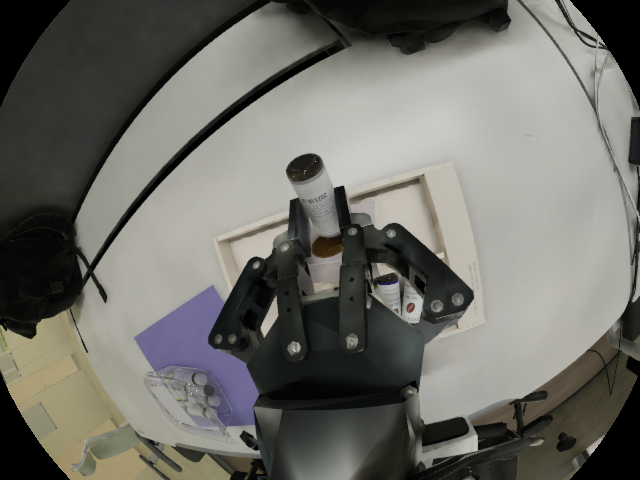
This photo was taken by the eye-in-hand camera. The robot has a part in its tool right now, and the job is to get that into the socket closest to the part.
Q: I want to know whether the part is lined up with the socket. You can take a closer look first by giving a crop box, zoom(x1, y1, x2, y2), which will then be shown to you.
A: zoom(280, 80, 470, 270)
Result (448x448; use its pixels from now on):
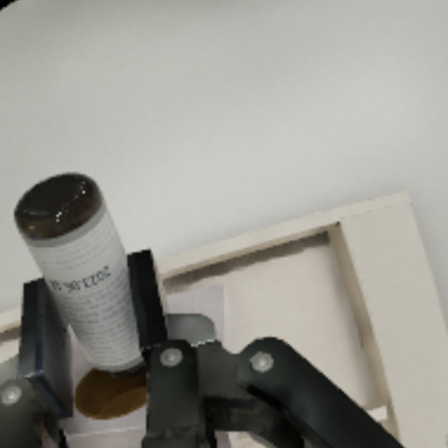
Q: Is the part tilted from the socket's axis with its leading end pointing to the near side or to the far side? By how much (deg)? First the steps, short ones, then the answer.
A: If it were straight, the part would be seen about 54° from end-on
It's seen about 41° from end-on
Its rear end leans 54 - 41 = 13° to the near side, so its leading end points to the far side
So: 13° to the far side
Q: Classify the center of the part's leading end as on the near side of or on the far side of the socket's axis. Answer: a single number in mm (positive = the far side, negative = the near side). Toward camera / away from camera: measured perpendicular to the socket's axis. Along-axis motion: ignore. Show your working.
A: Leading end at [128, 359], socket at [118, 384]
Gap along the axis ≈ 5.8 mm
Pushed straight in, it lands at [134, 371]
Its miss has a component of 4.9 px to the far side
Scale that way ≈ 1.79 px/mm
Offset = 4.9 / 1.79 = 2.7 mm
So: 2.7
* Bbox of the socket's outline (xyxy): [78, 355, 159, 416]
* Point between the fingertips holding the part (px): [98, 287]
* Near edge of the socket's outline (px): [129, 410]
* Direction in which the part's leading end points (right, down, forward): [0.32, 0.57, 0.75]
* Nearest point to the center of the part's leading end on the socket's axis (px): [112, 372]
